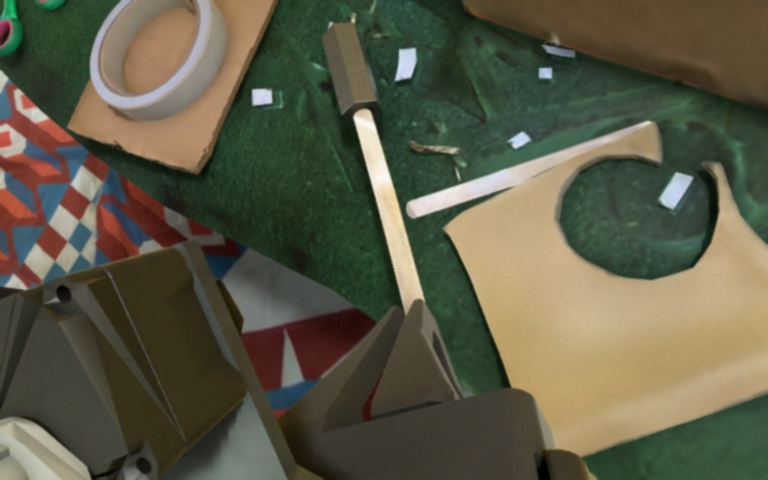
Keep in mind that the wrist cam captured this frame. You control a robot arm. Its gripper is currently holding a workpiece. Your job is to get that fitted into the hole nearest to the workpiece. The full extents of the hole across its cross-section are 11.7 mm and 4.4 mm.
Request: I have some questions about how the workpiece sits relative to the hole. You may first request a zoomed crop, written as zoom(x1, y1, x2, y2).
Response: zoom(310, 60, 420, 170)
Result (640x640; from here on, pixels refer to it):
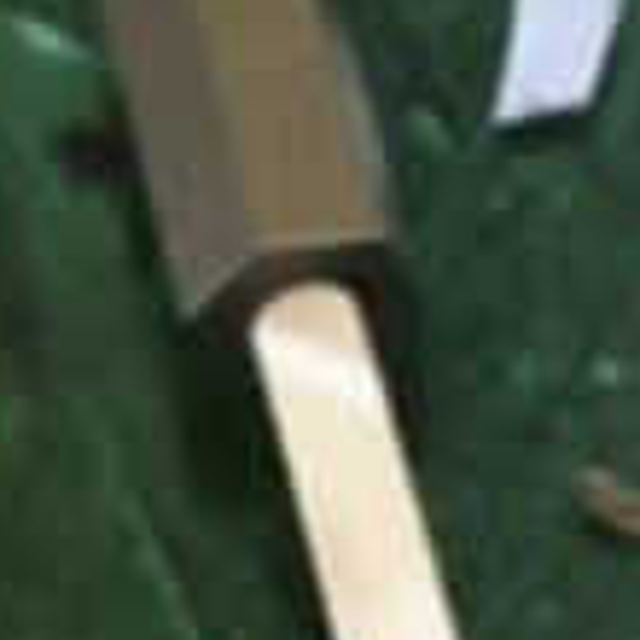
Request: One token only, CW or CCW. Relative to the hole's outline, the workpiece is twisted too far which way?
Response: CW
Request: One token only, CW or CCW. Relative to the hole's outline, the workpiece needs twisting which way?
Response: CCW
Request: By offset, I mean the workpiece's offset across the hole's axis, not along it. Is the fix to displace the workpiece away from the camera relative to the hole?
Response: Yes
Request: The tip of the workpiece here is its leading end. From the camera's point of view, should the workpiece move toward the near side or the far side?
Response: Toward the far side.
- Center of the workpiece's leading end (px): (298, 296)
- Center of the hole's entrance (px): (306, 310)
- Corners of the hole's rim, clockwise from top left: (235, 324), (360, 271), (377, 297), (254, 348)
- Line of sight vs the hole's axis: 56 degrees
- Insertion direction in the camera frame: [-0.24, -0.92, 0.32]
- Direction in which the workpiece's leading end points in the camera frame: [-0.24, -0.91, 0.33]
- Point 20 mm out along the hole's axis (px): (361, 509)
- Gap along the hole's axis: 2.2 mm
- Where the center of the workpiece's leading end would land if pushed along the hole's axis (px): (292, 274)
